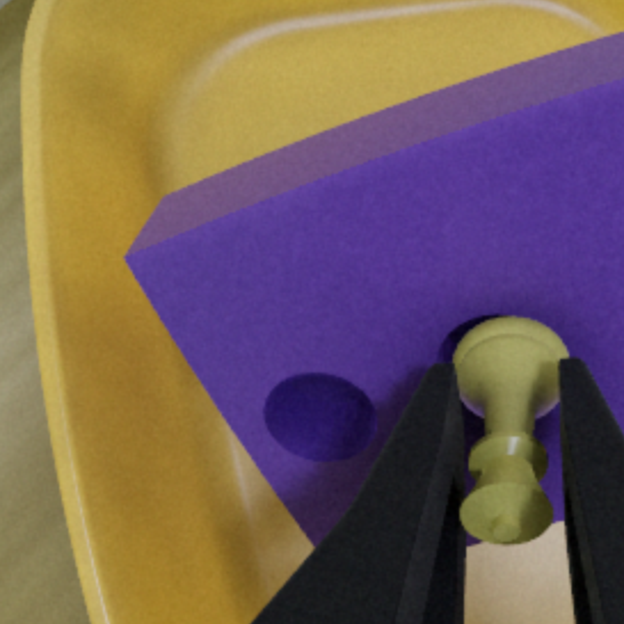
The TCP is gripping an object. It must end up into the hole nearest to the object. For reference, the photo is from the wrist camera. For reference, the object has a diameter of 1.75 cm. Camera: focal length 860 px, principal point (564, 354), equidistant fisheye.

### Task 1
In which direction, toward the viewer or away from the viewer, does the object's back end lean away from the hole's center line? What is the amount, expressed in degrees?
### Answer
0 degrees

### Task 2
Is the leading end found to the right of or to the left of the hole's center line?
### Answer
right

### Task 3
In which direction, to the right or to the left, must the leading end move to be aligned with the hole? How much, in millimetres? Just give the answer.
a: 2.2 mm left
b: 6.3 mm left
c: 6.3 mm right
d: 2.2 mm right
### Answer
a

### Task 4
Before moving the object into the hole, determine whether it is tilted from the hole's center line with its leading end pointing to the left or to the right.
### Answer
right

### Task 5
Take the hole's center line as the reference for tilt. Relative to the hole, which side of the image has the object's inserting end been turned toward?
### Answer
Right

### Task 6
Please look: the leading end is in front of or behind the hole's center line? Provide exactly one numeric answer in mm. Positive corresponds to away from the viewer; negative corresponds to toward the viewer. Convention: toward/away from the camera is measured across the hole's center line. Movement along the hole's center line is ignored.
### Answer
-1.6

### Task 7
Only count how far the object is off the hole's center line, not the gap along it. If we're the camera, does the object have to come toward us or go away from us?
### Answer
away from us
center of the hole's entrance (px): (496, 365)
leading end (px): (511, 362)
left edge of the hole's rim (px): (436, 370)
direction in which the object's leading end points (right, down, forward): [-0.05, -0.59, 0.81]
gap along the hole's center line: 1.9 mm
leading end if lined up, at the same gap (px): (497, 372)
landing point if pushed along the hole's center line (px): (510, 355)
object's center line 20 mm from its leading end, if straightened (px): (520, 452)
